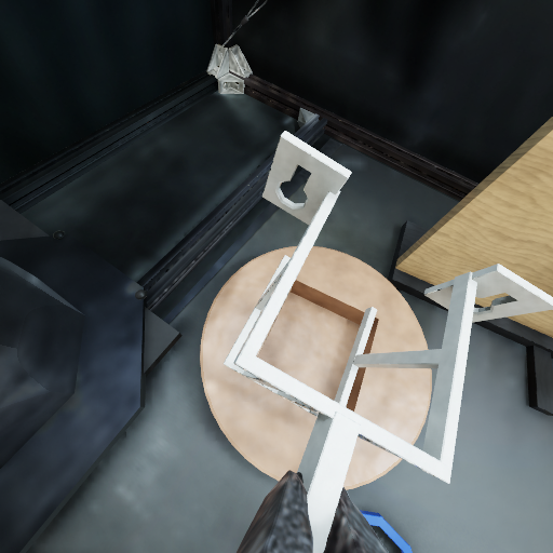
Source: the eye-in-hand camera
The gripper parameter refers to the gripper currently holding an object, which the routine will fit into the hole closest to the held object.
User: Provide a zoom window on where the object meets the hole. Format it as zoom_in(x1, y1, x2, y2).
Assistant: zoom_in(100, 210, 430, 540)
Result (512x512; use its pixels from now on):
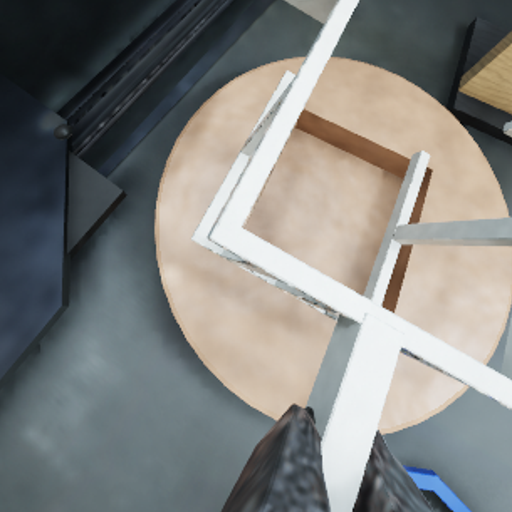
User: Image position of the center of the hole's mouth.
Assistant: (341, 205)
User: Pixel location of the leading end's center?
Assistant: (318, 194)
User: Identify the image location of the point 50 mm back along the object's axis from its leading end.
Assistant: (385, 173)
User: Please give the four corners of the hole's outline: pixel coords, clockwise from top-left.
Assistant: (302, 108), (433, 169), (390, 329), (233, 247)
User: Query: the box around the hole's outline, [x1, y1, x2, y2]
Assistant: [233, 108, 433, 329]
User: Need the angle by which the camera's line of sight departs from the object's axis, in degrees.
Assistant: 22 degrees
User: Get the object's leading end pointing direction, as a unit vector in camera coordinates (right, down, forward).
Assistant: [-0.25, 0.33, 0.91]
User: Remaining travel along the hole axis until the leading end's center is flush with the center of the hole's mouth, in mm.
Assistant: 34.1 mm
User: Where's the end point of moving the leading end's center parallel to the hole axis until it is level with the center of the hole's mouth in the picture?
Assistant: (301, 211)
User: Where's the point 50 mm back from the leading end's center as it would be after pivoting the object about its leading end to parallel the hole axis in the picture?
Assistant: (359, 149)
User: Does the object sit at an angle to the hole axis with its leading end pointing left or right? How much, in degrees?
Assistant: Left, 8 degrees
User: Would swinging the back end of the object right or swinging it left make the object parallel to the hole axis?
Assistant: Left
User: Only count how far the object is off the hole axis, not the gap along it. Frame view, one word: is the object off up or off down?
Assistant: down
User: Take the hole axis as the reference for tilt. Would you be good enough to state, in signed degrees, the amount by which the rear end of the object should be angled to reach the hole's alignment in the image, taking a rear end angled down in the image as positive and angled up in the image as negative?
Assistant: -7°
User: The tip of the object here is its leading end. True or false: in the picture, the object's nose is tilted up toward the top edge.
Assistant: True
